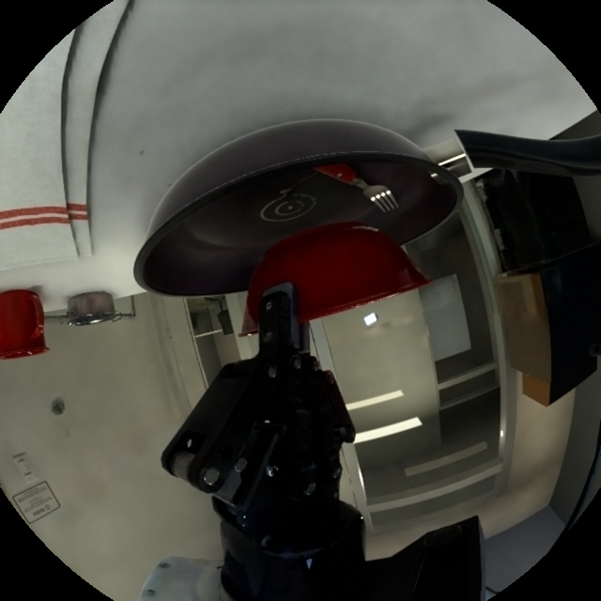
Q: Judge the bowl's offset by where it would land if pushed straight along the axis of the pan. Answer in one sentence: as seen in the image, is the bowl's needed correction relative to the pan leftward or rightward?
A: Its needed correction is leftward.
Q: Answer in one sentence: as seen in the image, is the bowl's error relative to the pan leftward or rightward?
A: Its error is rightward.
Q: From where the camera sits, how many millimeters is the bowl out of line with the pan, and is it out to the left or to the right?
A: 13.1 mm, to the right
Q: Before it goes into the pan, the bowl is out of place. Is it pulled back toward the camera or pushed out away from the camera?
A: Pulled back
